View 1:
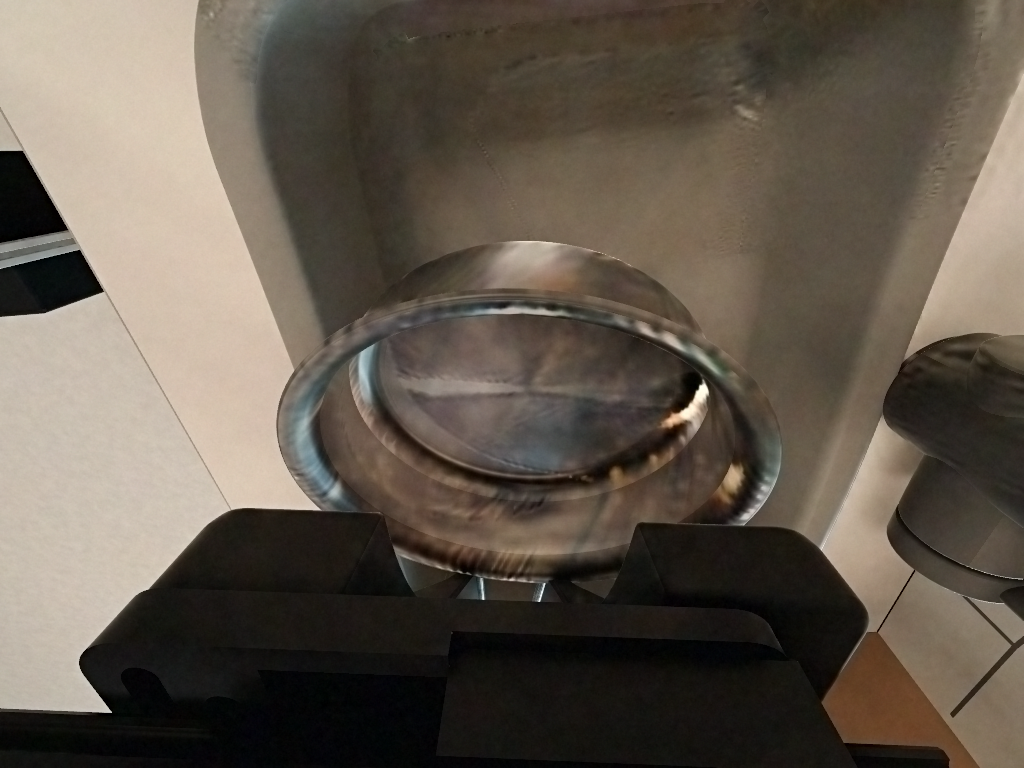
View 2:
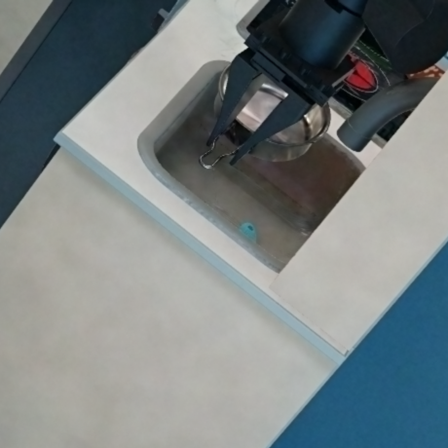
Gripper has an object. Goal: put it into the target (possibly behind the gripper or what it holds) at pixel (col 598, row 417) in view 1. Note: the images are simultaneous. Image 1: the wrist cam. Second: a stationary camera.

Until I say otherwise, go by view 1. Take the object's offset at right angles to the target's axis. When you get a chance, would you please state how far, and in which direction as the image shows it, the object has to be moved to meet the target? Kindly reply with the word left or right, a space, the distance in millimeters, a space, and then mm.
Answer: right 18.7 mm
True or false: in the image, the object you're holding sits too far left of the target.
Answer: True
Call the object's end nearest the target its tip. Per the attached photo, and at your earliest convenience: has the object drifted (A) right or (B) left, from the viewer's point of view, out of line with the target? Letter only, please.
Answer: B
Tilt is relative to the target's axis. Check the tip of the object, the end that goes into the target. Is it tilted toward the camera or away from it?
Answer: Toward the camera
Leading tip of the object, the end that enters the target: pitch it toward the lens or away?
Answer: Away
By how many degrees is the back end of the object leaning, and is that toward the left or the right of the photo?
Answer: 9°, toward the left.
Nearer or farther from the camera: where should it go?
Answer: farther
